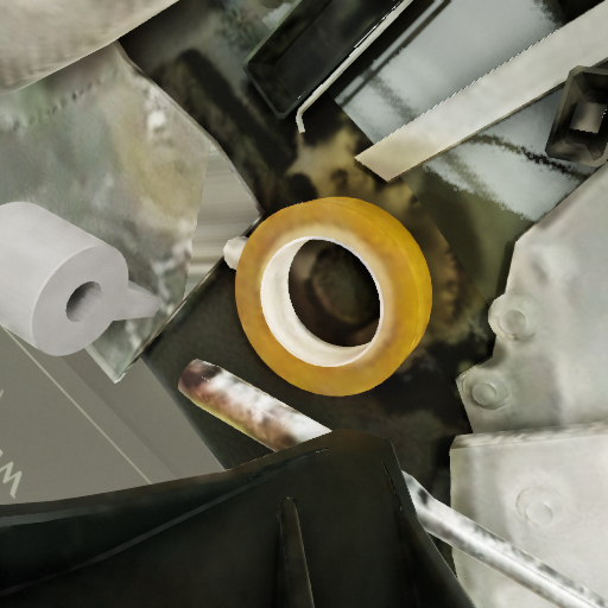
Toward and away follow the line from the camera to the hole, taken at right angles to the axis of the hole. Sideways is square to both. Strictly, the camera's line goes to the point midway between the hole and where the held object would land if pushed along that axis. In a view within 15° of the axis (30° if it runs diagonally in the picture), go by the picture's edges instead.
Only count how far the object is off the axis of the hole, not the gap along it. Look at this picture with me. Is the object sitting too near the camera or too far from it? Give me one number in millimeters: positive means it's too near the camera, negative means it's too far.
-4.0 mm
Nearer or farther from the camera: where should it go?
nearer
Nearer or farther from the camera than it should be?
farther
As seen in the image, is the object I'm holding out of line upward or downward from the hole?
downward
